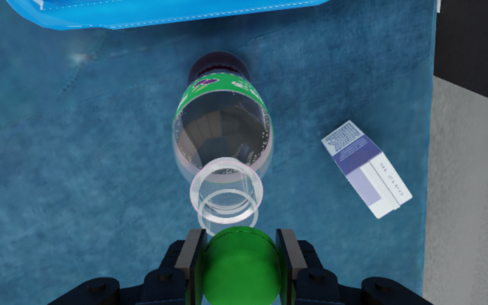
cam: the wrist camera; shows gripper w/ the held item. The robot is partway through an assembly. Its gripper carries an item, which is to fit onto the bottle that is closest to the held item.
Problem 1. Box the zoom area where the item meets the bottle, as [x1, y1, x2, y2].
[140, 145, 300, 305]
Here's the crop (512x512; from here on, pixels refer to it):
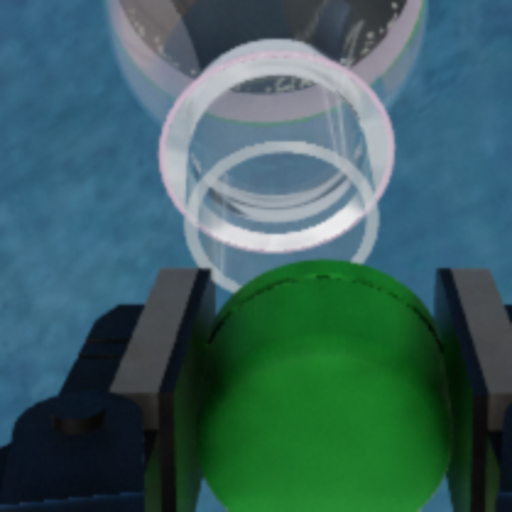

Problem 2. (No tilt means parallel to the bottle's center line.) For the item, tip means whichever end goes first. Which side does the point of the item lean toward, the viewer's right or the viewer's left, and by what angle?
The viewer's right, 4°

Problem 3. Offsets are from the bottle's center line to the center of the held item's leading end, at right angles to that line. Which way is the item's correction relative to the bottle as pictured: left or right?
Left

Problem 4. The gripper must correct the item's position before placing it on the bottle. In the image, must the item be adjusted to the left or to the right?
To the left

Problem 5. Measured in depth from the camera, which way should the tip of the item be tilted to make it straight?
Toward the camera

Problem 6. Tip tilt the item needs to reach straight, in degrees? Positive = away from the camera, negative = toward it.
-5°

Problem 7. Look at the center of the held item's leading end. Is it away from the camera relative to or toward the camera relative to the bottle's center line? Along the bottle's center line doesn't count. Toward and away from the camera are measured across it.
Away

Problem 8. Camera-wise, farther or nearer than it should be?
Farther

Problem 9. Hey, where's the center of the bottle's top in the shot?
(282, 224)

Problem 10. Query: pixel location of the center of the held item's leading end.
(323, 362)

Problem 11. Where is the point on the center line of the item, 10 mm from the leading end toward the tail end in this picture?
(324, 413)

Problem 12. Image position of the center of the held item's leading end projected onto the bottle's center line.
(284, 261)

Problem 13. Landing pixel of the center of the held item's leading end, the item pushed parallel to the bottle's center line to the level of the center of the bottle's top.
(319, 322)

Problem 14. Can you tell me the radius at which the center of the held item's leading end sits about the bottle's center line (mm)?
16.7 mm
